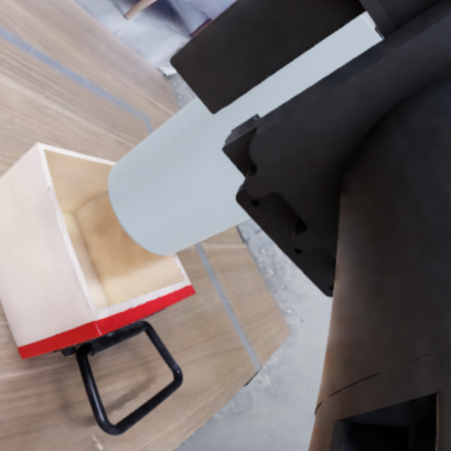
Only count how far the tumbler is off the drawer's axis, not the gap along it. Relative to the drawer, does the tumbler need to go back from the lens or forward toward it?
Forward toward the lens, 5.3 mm.

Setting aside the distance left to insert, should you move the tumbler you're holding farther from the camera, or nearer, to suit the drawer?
Nearer

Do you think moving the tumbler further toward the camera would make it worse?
No

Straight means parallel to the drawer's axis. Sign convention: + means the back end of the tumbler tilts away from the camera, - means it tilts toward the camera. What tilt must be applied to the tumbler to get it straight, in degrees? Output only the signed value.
+4
